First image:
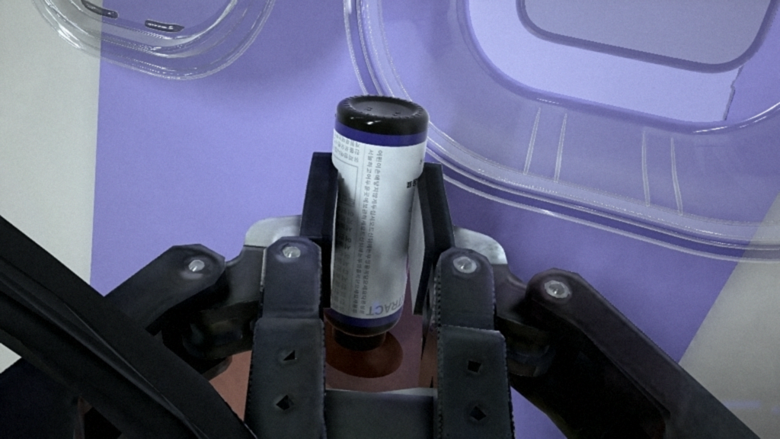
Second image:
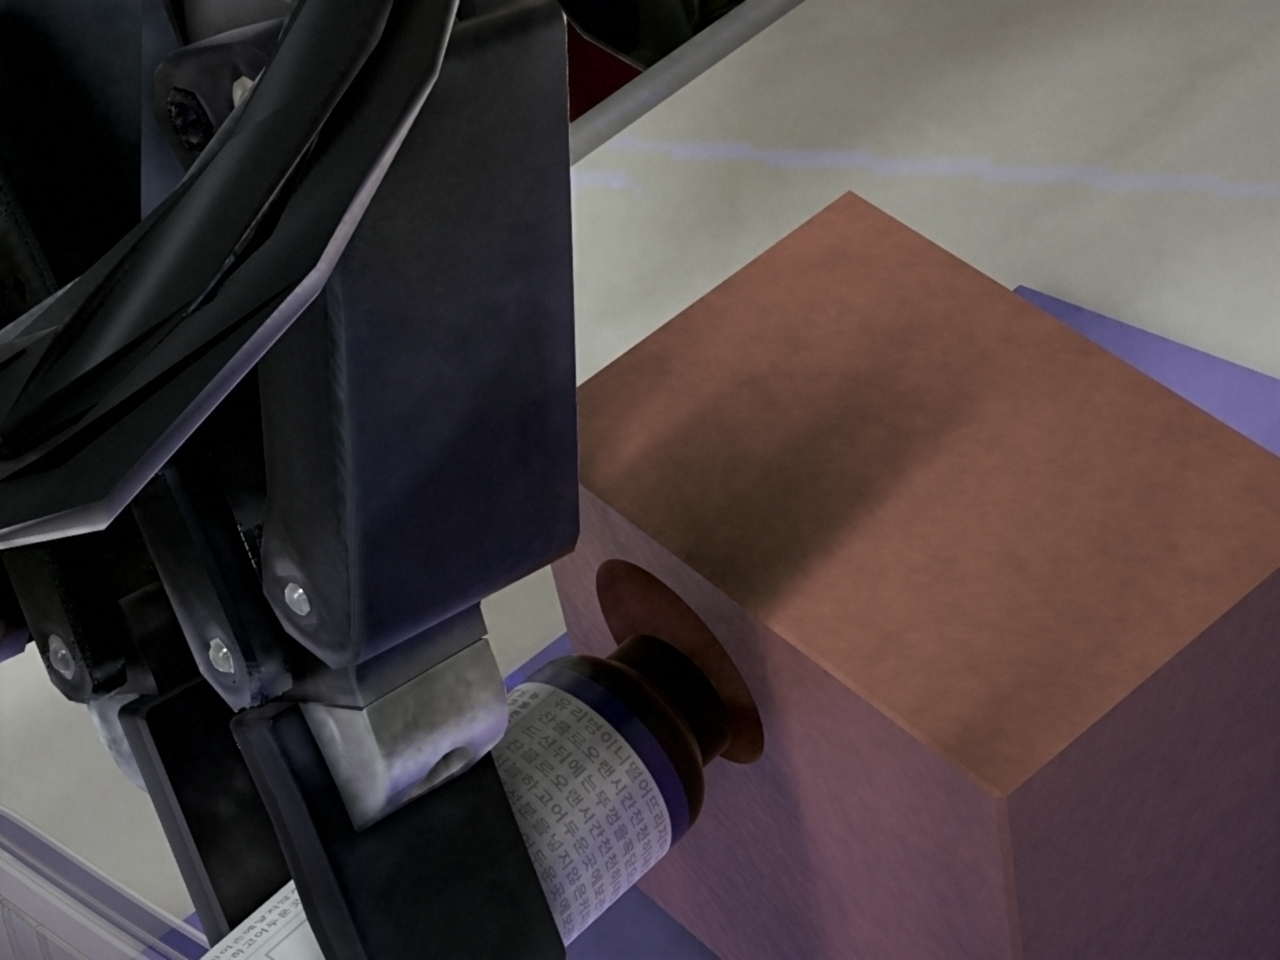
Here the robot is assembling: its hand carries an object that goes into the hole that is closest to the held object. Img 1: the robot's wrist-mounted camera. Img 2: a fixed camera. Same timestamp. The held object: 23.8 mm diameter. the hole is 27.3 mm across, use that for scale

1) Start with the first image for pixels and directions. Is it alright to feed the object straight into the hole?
Not yet. Swing the object's rear end 8.2° to the right, pivoting on its leading end. Move the object 2.3 mm toward the viewer. Then guide it straight in.
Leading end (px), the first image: [358, 334]
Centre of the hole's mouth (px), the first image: [358, 345]
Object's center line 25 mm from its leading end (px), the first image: [366, 261]
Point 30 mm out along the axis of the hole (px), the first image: [383, 260]
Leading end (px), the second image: [675, 694]
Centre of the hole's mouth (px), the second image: [678, 662]
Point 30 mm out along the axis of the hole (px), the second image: [468, 826]
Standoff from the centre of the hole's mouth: 2.4 mm
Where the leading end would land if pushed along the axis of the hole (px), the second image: [692, 681]
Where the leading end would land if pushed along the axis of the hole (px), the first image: [357, 340]
